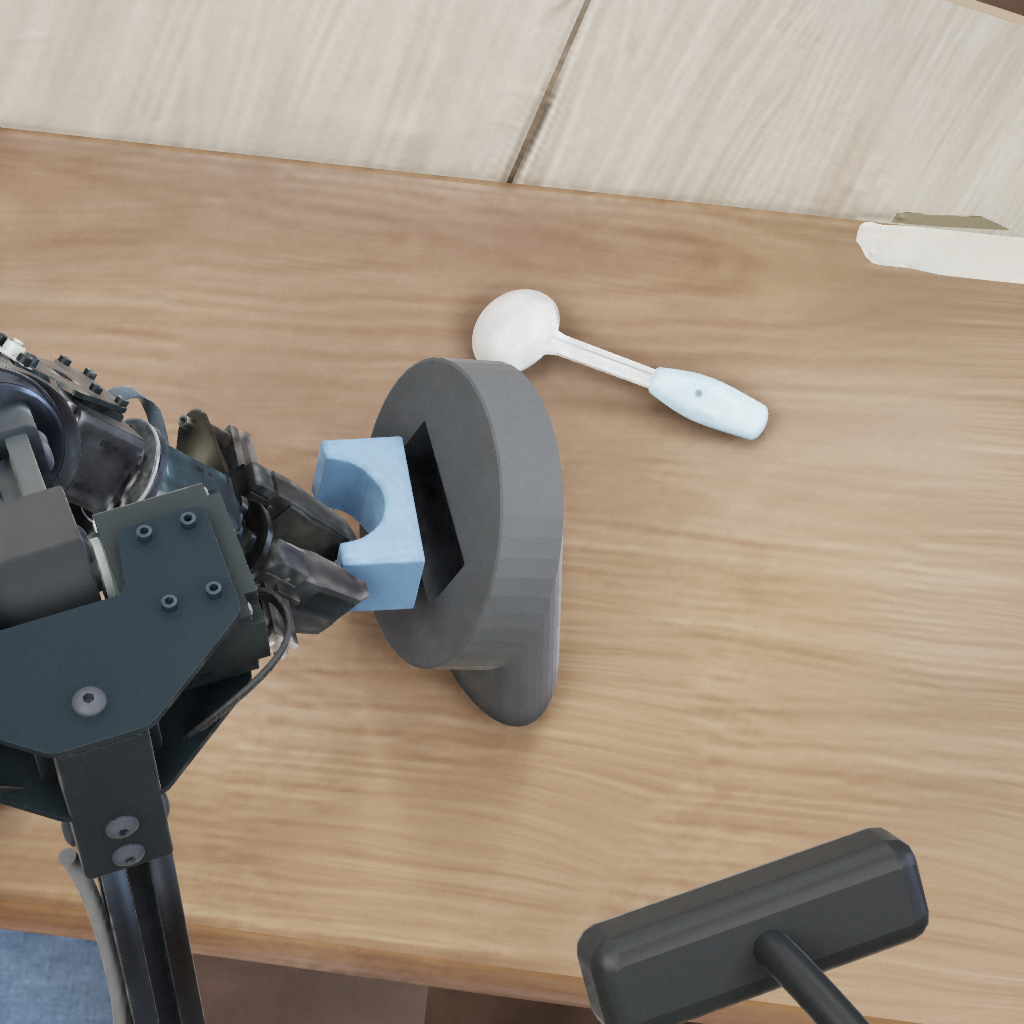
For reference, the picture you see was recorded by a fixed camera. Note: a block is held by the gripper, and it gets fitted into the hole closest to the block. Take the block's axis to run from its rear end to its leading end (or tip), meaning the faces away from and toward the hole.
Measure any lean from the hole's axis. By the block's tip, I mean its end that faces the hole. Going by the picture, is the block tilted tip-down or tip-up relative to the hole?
tip-up

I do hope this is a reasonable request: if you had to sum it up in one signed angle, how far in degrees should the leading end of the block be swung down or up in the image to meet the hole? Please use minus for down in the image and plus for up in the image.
-2°

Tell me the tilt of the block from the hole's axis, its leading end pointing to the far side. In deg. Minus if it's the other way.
-16

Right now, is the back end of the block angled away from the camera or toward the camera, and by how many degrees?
Away from the camera, 16 degrees

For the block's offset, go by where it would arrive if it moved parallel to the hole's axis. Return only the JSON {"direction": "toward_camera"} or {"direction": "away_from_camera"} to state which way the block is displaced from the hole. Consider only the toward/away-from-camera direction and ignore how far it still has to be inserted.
{"direction": "toward_camera"}

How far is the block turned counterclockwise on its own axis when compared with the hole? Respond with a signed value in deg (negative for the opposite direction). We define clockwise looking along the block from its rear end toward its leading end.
8

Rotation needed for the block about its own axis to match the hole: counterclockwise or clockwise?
Clockwise
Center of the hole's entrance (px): (427, 513)
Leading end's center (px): (408, 521)
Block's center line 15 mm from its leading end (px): (368, 522)
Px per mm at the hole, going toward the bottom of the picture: 2.7
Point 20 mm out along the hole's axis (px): (379, 511)
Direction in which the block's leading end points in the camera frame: [0.97, -0.01, 0.22]
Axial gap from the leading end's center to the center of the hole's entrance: 9.1 mm
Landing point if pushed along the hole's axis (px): (429, 522)
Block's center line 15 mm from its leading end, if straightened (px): (372, 520)
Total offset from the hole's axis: 4.3 mm
